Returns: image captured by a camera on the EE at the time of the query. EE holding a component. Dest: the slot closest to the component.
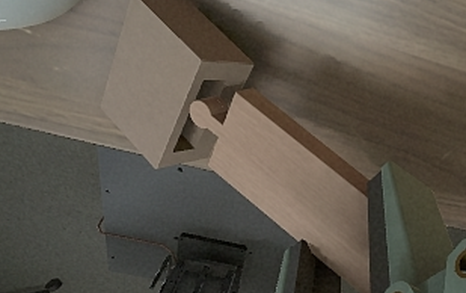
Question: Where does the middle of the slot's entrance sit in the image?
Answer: (199, 117)

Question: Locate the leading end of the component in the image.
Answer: (199, 103)

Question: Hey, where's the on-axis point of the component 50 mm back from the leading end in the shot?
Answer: (289, 177)

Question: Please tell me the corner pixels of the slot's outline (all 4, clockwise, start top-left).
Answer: (203, 80), (227, 80), (195, 148), (172, 152)

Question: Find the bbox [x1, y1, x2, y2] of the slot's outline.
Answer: [172, 80, 227, 152]

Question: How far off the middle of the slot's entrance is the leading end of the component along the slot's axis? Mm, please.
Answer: 2.7 mm

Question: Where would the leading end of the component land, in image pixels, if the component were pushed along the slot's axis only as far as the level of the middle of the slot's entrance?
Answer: (195, 99)

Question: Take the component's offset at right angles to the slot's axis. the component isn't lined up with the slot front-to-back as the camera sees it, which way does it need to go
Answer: back, away from the camera

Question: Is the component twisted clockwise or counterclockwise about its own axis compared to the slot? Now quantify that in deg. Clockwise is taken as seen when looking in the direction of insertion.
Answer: counterclockwise, 4 degrees

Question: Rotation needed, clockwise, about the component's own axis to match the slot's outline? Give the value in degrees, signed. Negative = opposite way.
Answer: 4

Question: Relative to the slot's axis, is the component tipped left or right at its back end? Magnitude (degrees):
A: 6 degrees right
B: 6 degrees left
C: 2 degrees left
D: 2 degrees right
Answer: A

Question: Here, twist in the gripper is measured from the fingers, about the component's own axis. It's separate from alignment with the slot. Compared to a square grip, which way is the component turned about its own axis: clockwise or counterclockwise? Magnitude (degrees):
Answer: counterclockwise, 2 degrees

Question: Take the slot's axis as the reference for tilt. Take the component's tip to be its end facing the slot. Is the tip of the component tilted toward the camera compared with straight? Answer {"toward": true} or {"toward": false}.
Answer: {"toward": true}

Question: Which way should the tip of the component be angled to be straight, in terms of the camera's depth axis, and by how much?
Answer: Away from the camera, 3°
